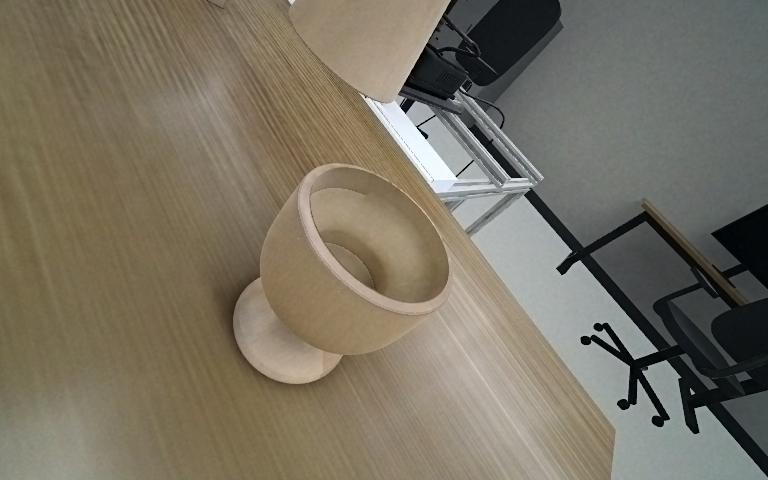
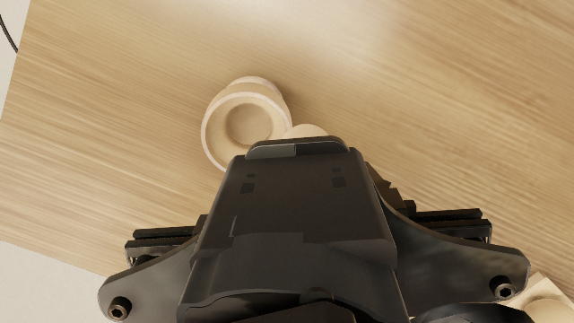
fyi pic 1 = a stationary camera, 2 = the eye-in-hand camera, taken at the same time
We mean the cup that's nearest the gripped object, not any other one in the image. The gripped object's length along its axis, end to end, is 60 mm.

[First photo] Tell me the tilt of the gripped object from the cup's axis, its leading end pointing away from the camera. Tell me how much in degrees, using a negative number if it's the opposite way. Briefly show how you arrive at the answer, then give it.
If it were straight, the gripped object would be seen about 74° from end-on
It's seen about 74° from end-on
Its back end leans 74 - 74 = 0°
So: 0
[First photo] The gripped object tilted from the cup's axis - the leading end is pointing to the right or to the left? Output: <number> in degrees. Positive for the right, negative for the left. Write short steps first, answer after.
Leading end at (346, 56)
10 mm back along its center line: (377, 9)
If it were straight, that would be at (374, 6)
The difference has a component of 4.4 px to the right
At about 5.93 px/mm, that's 4.4 / 5.93 = 0.7 mm
Its back end leans asin(0.7 / 10) = 4° that way, so its leading end points to the left
So: -4
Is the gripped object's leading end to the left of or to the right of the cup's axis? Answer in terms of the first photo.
left
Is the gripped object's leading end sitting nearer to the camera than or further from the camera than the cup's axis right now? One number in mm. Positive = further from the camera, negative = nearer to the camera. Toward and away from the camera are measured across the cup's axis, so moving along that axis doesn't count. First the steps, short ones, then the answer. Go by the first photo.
The first photo: leading end at (346, 56), cup at (385, 229)
The second photo: leading end at (306, 149), cup at (246, 136)
Let g be the gap along the axis, d the offset away from the first photo's camera, and s the offset to the right in the first photo
s ≈ -29.5 mm
In the first photo it looks 19.4 mm out along the axis: 0.83 g + 0.54 d + 0.12 s = 19.4
In the second photo it looks 0.5 mm out along the axis: 0.32 g + 0.89 d + 0.34 s = 0.5
Solving: g = 26.0 mm, d = 2.5 mm
So: 2.5
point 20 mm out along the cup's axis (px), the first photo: (437, 174)
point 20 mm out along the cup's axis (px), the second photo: (243, 149)
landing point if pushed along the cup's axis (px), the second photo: (302, 132)
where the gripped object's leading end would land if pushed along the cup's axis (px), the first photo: (293, 153)
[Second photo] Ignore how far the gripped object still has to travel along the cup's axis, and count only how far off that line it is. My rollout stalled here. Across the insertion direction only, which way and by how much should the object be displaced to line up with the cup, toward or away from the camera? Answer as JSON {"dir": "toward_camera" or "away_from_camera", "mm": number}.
{"dir": "away_from_camera", "mm": 2.4}
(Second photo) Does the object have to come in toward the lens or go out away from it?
out
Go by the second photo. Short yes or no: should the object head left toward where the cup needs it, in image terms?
Yes
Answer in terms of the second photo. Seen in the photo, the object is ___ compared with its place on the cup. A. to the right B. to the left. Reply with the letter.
A
